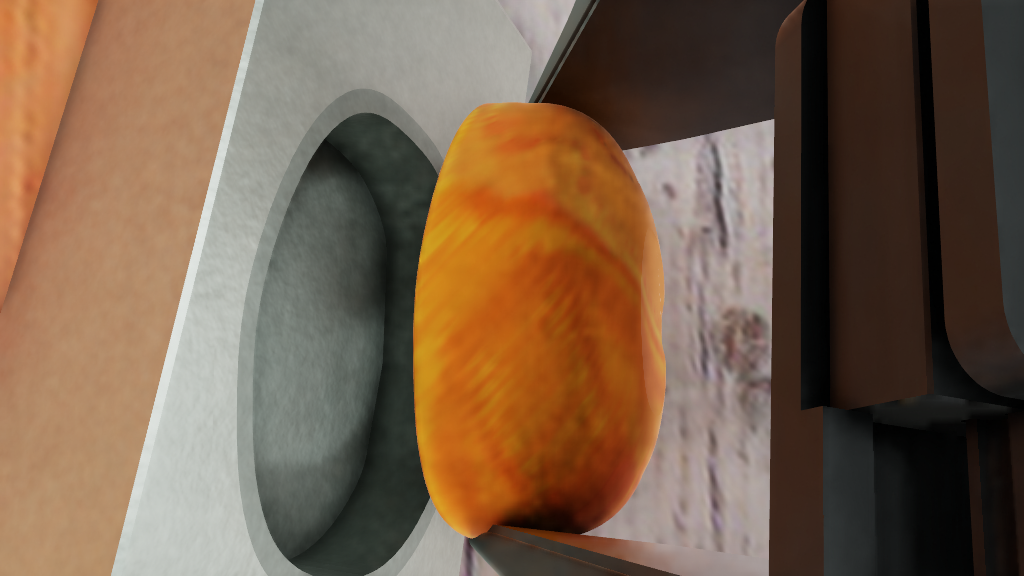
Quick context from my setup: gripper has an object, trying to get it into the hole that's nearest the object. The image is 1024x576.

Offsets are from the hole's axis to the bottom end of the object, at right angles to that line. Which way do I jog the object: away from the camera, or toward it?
toward

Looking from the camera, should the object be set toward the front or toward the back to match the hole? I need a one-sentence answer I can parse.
It should be set toward the front.

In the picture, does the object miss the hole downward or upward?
It misses upward in the picture.

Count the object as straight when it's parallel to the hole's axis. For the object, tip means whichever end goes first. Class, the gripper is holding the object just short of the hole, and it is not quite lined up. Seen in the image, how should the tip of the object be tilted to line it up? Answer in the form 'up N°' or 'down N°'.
up 2°

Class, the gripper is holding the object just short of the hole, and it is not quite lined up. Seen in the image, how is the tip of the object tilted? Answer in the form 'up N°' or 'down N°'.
down 2°
